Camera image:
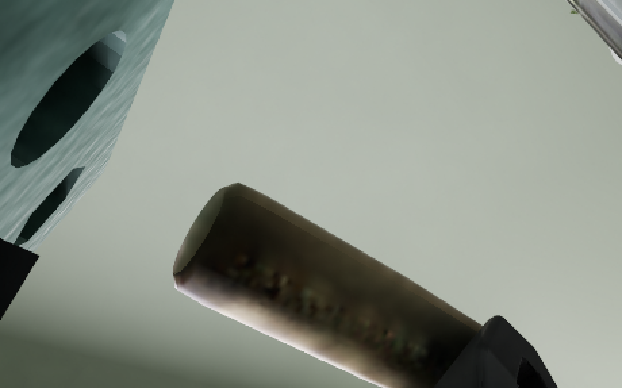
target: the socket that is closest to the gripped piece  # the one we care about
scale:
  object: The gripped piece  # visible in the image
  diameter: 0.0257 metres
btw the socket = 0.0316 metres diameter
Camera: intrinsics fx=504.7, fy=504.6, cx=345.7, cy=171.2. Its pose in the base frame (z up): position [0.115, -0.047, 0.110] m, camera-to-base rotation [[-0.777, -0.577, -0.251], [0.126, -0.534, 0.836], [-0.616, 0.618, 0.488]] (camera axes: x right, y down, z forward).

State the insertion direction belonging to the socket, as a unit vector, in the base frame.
[1.00, 0.00, 0.00]
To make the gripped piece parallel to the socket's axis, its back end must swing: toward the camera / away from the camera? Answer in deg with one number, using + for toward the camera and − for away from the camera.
5.9
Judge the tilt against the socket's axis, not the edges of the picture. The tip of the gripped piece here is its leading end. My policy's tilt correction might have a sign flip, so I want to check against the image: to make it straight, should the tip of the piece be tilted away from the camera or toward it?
The tip should be tilted away from the camera.
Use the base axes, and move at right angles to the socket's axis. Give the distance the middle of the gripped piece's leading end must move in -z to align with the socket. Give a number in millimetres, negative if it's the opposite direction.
7.1
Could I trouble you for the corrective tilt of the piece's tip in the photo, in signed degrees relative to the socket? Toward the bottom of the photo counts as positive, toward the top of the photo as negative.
-4.8°
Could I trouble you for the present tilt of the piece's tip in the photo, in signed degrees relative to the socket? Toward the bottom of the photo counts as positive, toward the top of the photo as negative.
+4.8°
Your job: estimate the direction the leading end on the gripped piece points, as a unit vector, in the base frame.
[0.99, -0.13, -0.01]
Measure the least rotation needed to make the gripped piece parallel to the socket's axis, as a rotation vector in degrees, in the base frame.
[0, 0, 8]
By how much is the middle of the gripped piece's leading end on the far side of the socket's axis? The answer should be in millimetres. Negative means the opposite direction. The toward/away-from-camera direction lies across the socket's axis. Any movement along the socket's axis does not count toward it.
2.2
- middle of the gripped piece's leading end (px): (199, 229)
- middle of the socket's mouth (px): (72, 99)
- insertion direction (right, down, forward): [-0.78, -0.58, -0.25]
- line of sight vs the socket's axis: 77.3 degrees
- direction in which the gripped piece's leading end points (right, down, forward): [-0.78, -0.51, -0.36]
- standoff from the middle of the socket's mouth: 33.5 mm
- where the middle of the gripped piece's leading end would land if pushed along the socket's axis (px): (48, 132)
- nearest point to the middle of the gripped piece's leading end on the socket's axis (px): (221, 199)
